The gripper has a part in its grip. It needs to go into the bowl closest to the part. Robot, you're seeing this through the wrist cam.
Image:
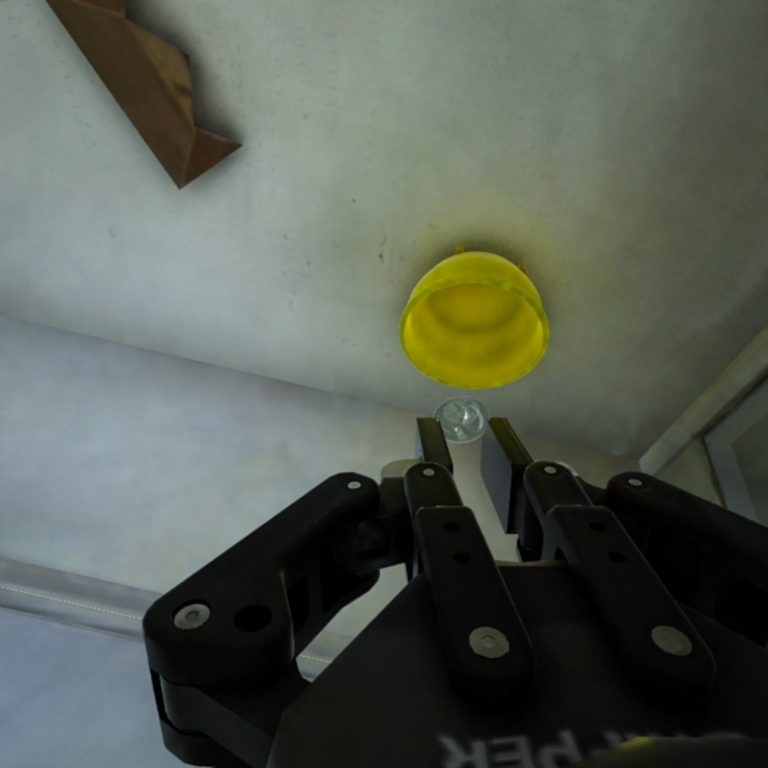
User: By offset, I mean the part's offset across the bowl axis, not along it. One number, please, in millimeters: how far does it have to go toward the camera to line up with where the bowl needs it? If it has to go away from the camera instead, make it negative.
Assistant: -5 mm

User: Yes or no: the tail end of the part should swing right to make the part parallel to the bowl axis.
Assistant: no

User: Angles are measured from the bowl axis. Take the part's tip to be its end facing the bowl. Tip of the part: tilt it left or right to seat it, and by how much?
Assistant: Right by 10°

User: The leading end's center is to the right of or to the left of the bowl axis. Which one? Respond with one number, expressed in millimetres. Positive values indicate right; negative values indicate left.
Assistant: -2

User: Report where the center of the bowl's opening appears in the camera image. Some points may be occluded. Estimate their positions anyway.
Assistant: (471, 339)

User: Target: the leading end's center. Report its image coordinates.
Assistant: (460, 411)

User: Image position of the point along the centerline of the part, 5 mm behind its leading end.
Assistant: (462, 423)

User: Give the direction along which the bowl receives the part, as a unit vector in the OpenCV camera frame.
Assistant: [0.17, -0.73, 0.66]

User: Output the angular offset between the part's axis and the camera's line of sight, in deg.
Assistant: 49

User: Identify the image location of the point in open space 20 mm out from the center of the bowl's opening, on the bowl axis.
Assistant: (468, 375)

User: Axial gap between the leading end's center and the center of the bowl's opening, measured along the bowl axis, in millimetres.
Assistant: 42 mm

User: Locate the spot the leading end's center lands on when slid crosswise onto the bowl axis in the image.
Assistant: (464, 422)

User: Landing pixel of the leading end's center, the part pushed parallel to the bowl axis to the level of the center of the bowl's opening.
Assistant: (467, 329)

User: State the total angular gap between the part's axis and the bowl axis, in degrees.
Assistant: 10
